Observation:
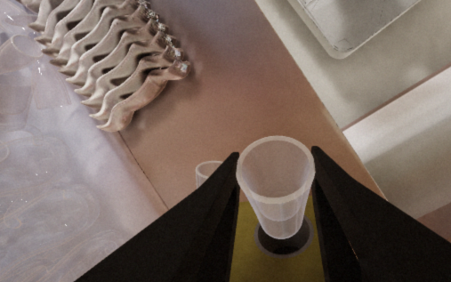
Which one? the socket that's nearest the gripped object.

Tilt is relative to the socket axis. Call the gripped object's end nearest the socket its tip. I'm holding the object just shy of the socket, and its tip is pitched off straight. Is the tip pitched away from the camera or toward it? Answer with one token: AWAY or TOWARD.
AWAY
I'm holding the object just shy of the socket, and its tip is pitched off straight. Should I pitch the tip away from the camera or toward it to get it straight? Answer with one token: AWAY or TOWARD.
TOWARD
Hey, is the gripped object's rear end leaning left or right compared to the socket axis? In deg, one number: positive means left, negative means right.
0
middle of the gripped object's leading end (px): x=281, y=217
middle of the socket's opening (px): x=283, y=230
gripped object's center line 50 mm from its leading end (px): x=275, y=165
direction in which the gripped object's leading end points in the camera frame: [0.07, 0.72, 0.69]
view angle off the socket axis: 43 deg
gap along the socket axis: 10 mm
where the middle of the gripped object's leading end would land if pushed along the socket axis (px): x=282, y=230
